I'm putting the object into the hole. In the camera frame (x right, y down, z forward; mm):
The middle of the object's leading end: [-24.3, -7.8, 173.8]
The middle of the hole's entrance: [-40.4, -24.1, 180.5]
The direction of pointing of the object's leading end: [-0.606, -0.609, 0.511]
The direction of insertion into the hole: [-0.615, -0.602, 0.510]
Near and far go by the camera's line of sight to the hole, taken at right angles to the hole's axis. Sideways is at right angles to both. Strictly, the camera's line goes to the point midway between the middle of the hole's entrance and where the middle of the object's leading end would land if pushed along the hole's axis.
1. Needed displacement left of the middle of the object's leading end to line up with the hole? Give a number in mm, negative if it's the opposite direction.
0
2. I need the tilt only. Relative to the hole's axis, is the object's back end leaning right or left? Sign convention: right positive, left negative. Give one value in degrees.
-1
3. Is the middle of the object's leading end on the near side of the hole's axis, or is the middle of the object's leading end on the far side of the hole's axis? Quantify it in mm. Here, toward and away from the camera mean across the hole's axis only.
far side, 6 mm
